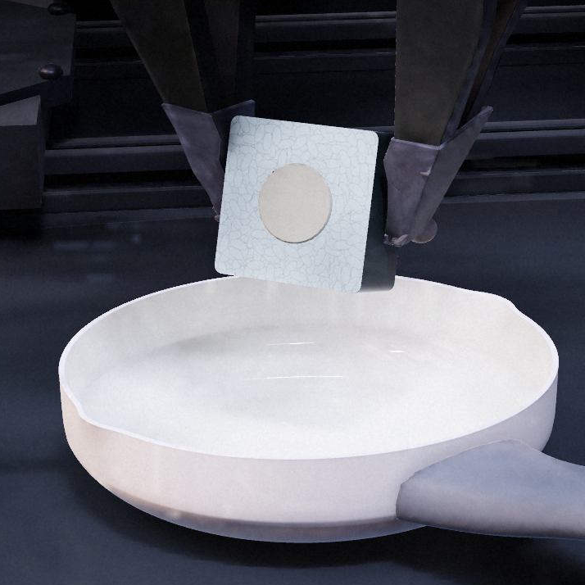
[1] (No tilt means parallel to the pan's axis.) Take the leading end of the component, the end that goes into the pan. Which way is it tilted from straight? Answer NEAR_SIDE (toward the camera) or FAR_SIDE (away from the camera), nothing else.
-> NEAR_SIDE

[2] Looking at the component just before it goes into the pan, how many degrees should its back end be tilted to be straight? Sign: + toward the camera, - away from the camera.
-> +16°

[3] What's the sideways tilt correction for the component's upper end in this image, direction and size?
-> Left, 7°

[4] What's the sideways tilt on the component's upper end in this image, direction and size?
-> Right, 7°

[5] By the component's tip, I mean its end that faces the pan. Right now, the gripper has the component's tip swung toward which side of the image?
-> Left
